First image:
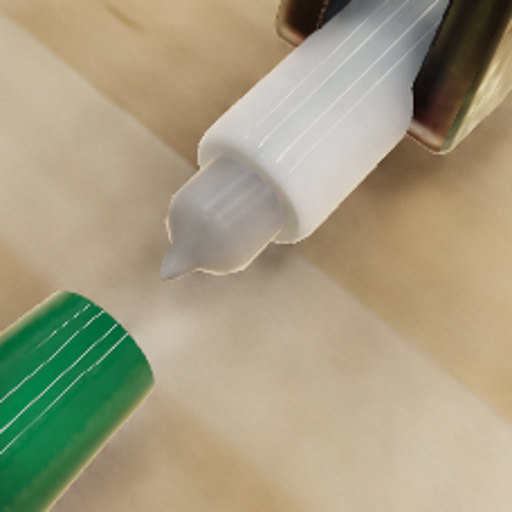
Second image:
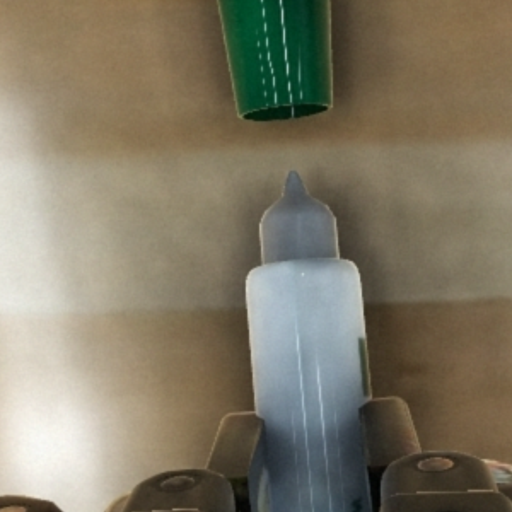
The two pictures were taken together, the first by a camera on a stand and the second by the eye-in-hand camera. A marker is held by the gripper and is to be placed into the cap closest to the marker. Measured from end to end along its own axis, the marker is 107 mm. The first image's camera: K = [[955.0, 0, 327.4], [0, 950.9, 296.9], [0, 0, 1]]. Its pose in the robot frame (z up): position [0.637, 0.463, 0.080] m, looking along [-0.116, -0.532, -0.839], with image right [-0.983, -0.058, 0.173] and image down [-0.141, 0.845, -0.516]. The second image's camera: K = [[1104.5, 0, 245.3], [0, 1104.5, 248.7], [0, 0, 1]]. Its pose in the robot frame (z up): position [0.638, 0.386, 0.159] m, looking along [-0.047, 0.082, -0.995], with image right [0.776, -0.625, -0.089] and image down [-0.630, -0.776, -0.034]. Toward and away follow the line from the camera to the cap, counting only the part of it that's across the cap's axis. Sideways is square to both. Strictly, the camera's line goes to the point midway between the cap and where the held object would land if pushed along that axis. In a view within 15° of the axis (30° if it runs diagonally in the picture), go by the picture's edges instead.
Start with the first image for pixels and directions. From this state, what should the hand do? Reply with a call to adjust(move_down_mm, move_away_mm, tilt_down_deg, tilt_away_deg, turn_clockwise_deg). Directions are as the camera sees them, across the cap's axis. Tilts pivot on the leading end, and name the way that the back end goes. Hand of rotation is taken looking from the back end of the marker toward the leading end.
adjust(0.9, 1.5, 2, 6, 0)
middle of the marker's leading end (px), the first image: (161, 278)
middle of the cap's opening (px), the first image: (104, 342)
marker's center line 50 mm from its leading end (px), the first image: (413, 31)
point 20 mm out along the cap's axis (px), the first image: (221, 234)
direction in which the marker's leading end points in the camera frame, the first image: [-0.61, 0.68, -0.41]
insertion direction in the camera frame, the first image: [-0.59, 0.63, -0.51]
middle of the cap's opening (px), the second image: (285, 112)
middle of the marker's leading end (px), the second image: (292, 171)
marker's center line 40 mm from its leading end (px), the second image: (315, 429)
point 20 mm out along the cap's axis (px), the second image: (298, 238)
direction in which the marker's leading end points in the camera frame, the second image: [-0.08, -0.98, 0.16]
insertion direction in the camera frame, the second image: [-0.10, -0.99, 0.04]
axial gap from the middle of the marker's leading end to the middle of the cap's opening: 0.0096 m
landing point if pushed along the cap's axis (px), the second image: (286, 110)
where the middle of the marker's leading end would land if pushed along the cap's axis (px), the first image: (102, 333)
